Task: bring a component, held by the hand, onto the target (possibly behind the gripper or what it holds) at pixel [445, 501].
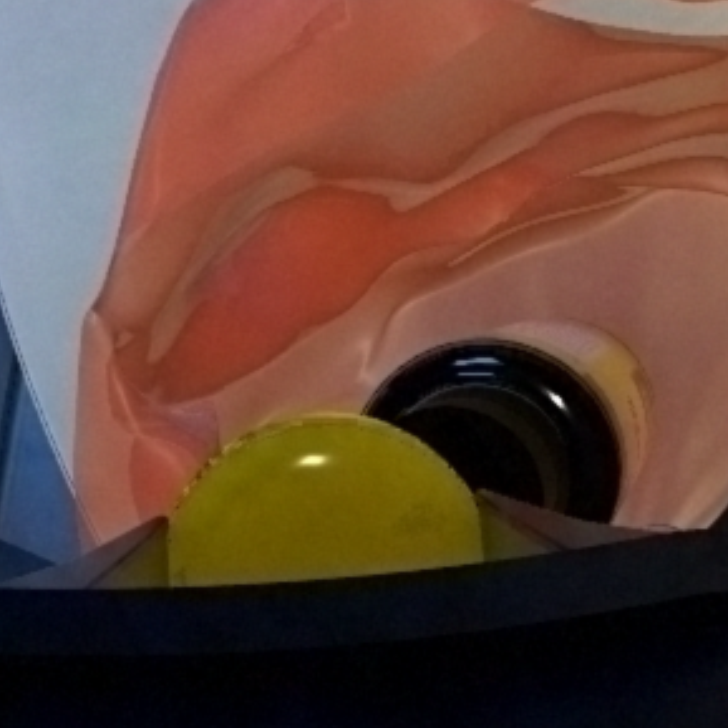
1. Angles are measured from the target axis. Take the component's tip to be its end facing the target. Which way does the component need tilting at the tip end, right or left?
Right
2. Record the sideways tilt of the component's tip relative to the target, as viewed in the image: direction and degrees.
Left, 21°
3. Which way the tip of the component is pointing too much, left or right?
It points too much to the left.
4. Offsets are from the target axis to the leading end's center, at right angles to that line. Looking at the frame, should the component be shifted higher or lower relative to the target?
Higher
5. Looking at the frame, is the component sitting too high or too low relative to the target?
Too low
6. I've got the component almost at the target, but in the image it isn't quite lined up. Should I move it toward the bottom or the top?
top
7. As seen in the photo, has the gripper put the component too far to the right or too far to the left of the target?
It has put it too far to the left.
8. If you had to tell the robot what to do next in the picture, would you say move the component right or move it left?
I'd say move it right.
